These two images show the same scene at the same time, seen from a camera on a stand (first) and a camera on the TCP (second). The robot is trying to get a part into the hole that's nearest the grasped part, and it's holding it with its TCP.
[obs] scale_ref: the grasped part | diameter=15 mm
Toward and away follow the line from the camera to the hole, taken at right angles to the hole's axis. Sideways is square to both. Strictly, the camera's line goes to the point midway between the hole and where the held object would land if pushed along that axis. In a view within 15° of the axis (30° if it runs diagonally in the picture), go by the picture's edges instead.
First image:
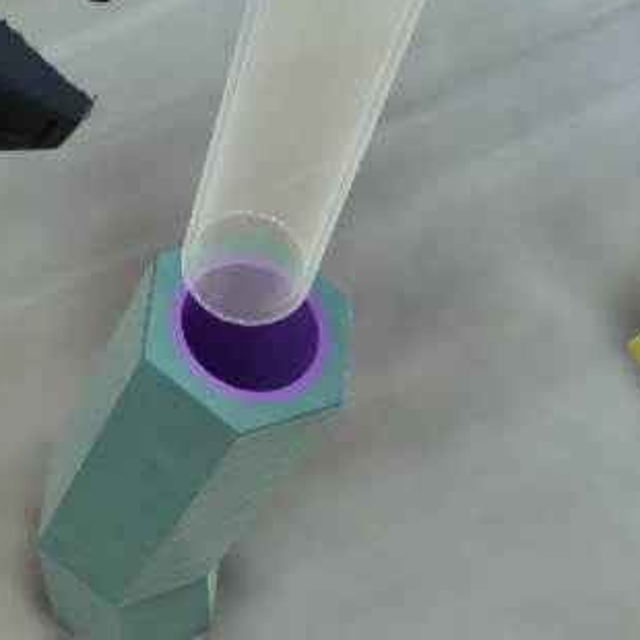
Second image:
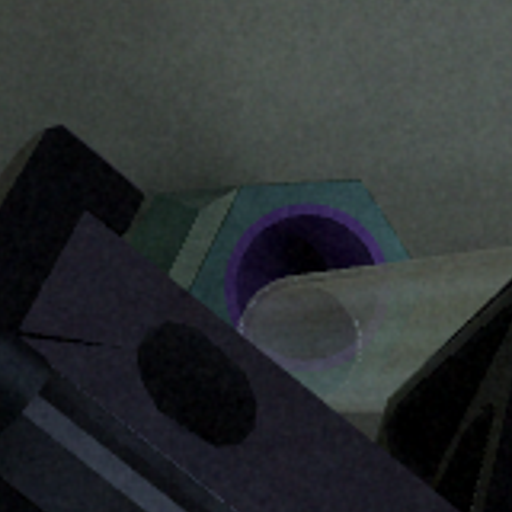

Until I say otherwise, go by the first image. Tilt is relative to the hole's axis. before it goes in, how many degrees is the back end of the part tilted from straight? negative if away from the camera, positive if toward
+8°
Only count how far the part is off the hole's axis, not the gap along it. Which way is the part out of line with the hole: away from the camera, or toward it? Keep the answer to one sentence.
It is out of line away from the camera.
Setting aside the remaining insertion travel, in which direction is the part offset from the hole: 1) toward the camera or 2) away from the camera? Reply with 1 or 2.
2
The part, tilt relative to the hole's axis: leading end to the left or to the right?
Right
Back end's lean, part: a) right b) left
b
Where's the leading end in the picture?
(247, 266)
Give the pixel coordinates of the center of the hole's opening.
(251, 326)
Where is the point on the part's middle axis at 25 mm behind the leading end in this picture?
(282, 159)
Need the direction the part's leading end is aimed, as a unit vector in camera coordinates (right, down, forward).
[-0.25, 0.46, 0.85]
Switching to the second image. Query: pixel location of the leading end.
(300, 343)
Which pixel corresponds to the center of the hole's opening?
(307, 287)
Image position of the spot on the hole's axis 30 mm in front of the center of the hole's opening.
(343, 279)
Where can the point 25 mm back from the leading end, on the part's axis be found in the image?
(369, 338)
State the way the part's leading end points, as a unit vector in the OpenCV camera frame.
[-0.28, 0.15, 0.95]
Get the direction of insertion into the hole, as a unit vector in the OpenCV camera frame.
[-0.12, 0.14, 0.98]
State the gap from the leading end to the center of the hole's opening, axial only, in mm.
2.5
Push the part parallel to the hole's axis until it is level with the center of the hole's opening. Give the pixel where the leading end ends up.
(297, 343)
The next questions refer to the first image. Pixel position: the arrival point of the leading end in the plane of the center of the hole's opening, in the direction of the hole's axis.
(240, 277)
